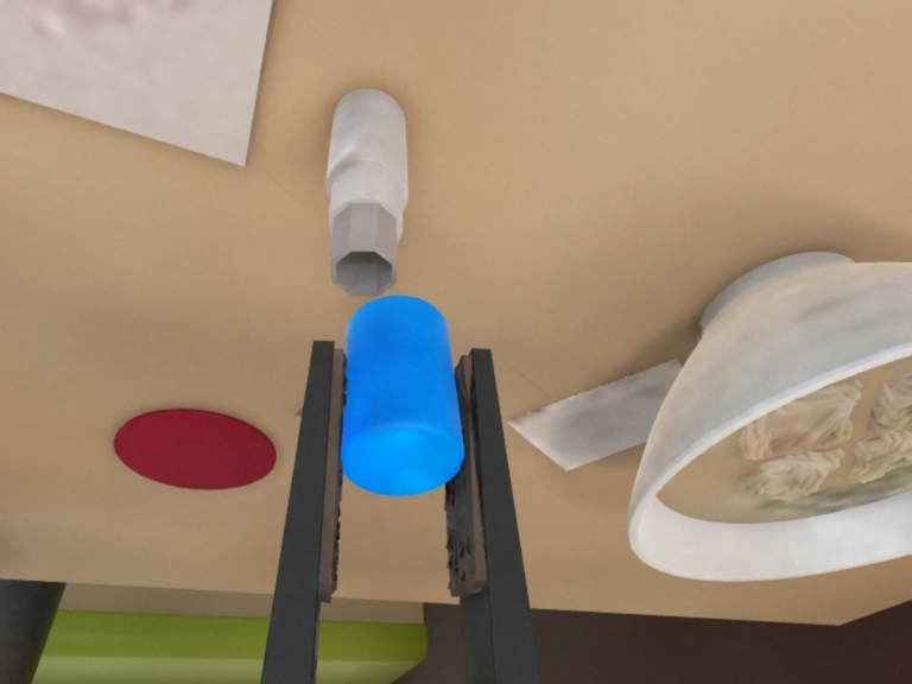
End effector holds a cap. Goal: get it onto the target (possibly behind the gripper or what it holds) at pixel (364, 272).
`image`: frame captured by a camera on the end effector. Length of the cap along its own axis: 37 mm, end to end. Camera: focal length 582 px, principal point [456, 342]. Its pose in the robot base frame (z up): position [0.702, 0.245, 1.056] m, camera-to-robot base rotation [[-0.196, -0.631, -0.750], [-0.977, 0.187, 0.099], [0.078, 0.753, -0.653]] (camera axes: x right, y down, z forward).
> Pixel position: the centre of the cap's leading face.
[397, 334]
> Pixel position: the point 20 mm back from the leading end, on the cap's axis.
[400, 397]
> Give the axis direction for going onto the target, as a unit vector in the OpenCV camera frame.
[-0.08, -0.75, 0.65]
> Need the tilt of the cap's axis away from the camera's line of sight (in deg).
42
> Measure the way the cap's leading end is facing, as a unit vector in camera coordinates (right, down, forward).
[-0.10, -0.68, 0.72]
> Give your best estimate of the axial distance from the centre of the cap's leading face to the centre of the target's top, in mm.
25.6
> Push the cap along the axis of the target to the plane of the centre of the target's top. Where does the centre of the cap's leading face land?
[396, 262]
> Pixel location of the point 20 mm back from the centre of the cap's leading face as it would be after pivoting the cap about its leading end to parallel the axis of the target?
[398, 403]
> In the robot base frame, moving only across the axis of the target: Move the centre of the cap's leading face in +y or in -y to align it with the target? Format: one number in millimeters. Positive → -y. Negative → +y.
-9.4
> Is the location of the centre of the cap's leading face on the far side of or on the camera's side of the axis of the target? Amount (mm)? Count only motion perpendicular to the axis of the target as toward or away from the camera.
4.0 mm to the camera's side
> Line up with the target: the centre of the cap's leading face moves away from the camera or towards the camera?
Away
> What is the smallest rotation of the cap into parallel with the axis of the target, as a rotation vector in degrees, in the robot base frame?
[-2, -5, 0]
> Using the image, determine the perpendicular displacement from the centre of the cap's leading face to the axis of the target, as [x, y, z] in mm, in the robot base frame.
[-1.2, 9.4, 0.0]
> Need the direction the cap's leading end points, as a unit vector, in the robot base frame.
[-0.09, 0.04, -0.99]
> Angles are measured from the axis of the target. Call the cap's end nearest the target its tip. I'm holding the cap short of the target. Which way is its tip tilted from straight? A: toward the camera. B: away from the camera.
B
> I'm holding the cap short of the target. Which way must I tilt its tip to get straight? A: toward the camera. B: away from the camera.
A
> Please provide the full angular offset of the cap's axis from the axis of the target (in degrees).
6
